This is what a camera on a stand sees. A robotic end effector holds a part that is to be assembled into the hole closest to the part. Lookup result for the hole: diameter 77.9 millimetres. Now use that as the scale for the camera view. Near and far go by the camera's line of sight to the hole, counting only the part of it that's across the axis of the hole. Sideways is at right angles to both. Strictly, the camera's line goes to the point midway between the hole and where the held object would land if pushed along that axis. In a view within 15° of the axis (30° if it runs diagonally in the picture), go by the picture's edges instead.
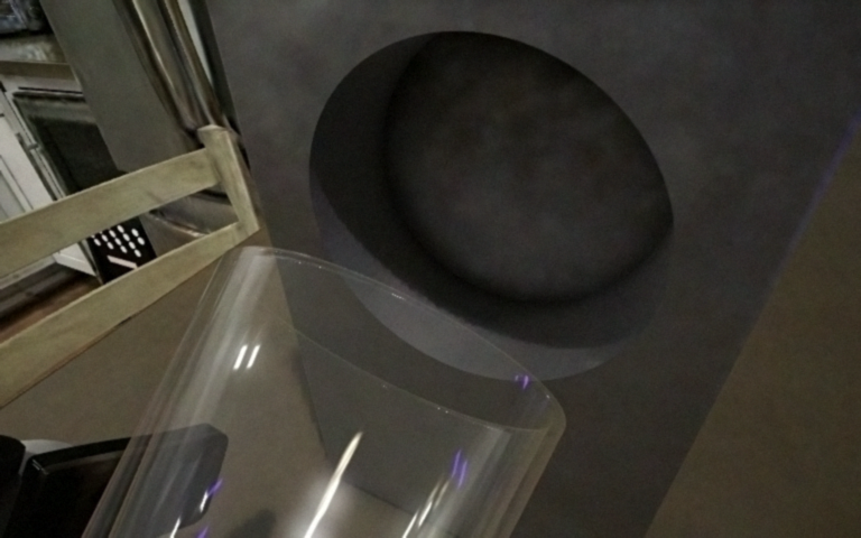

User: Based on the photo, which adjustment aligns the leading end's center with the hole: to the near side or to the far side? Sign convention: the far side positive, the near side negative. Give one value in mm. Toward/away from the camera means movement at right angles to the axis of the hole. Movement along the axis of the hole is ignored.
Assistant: -22.2
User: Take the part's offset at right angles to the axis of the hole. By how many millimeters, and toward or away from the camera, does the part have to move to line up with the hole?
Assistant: 22.2 mm toward the camera.
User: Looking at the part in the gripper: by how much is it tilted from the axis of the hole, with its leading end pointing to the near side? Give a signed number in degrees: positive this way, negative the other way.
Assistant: +22
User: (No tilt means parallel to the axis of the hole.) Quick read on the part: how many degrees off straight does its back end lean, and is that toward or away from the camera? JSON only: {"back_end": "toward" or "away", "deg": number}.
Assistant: {"back_end": "away", "deg": 22}
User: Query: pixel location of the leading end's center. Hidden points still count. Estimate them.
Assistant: [388, 351]
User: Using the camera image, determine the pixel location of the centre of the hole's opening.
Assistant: [462, 240]
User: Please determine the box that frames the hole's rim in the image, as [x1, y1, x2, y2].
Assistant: [309, 31, 674, 381]
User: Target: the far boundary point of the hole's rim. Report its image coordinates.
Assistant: [391, 331]
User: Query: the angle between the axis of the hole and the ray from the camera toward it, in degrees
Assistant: 39 deg
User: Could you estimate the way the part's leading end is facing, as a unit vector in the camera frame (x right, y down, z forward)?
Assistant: [0.41, -0.82, 0.41]
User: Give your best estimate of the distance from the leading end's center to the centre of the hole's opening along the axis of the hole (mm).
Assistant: 17.4 mm
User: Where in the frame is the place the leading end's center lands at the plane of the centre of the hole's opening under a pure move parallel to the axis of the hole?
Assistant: [425, 304]
